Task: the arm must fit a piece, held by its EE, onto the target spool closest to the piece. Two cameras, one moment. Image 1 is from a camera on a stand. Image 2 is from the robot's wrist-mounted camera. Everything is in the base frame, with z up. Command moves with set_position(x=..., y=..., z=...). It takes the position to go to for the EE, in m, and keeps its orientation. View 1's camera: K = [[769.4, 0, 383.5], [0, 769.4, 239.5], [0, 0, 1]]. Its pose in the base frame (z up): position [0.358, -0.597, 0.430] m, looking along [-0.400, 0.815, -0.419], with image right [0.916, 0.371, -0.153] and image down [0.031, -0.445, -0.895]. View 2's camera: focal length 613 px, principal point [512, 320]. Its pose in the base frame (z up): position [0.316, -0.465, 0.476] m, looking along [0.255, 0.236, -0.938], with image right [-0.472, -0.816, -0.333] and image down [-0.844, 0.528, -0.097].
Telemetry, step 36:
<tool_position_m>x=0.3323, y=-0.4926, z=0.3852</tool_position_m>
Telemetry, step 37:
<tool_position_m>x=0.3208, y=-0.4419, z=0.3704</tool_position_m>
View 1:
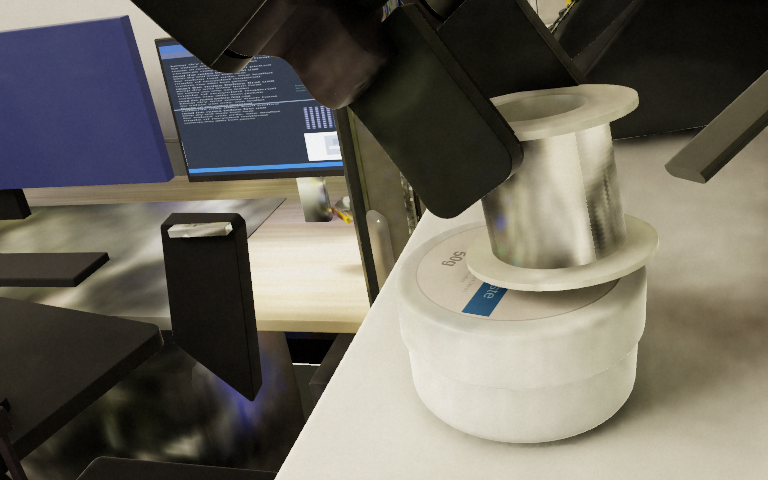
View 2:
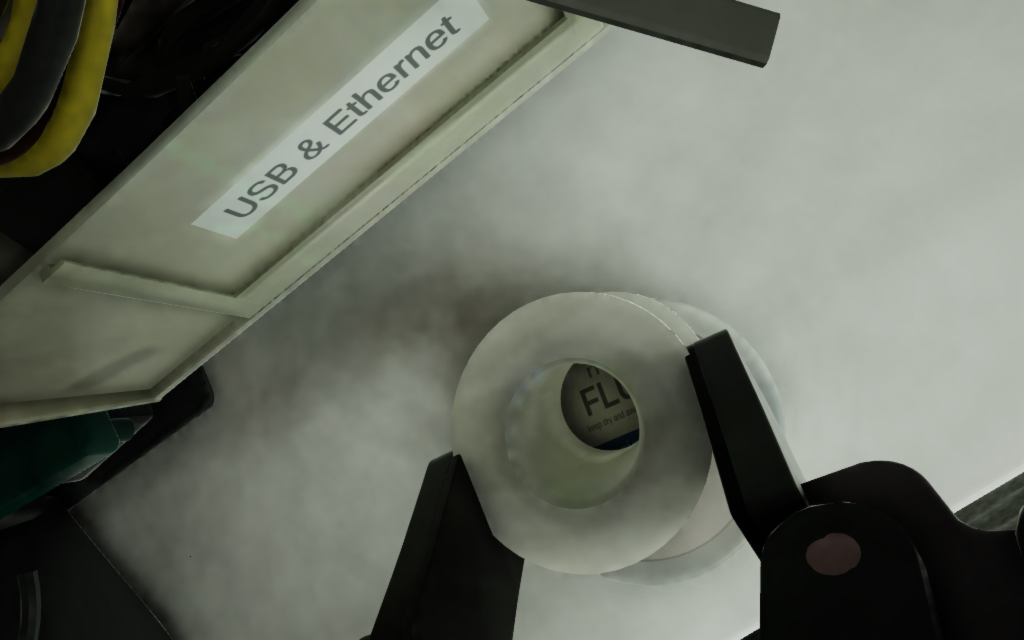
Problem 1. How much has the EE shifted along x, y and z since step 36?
x=-0.0115, y=0.0507, z=-0.0148
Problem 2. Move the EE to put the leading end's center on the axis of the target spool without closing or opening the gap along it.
set_position(x=0.3109, y=-0.4425, z=0.3704)
